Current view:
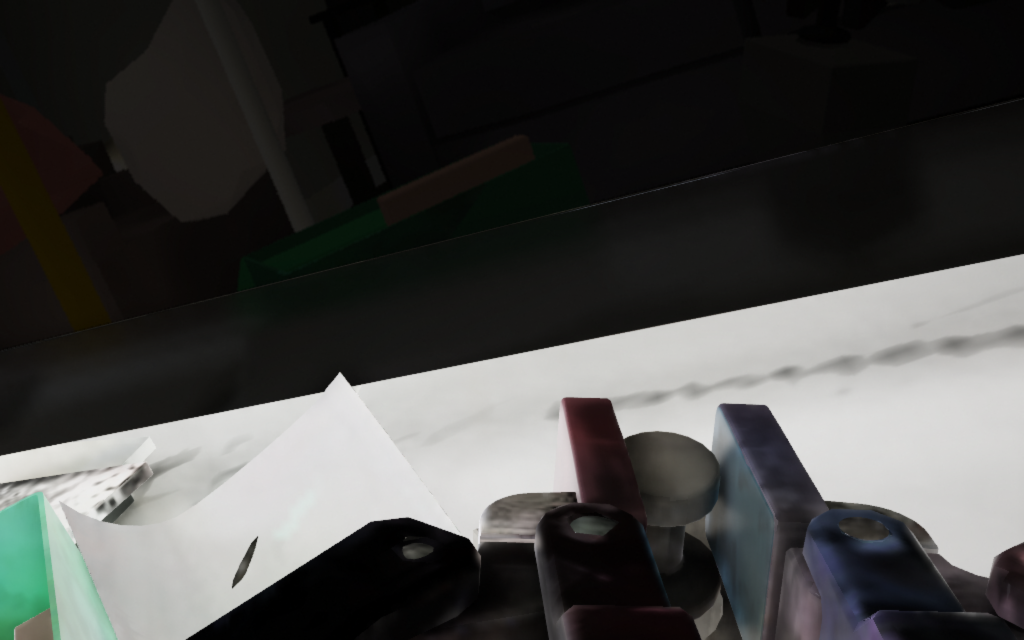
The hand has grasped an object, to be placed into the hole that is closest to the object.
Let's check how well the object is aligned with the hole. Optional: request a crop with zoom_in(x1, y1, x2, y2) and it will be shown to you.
zoom_in(540, 360, 820, 640)
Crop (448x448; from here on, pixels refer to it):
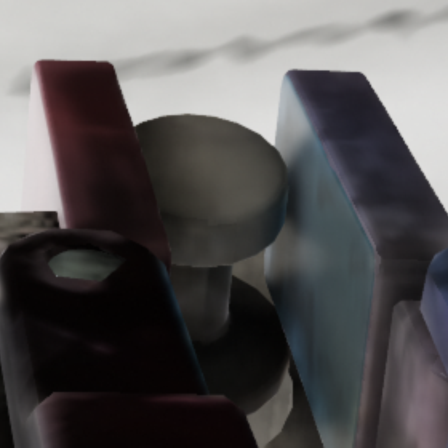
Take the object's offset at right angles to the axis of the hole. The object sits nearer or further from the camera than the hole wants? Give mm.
Further, 1.7 mm.
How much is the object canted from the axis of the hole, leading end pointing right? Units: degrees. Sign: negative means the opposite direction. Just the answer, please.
0
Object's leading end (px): [179, 354]
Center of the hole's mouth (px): [174, 380]
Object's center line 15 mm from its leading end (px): [191, 227]
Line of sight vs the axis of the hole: 46°
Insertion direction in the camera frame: [-0.01, 0.86, 0.51]
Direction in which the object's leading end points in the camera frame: [-0.01, 0.86, 0.50]
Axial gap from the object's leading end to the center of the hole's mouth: 1.7 mm
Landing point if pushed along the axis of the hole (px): [178, 367]
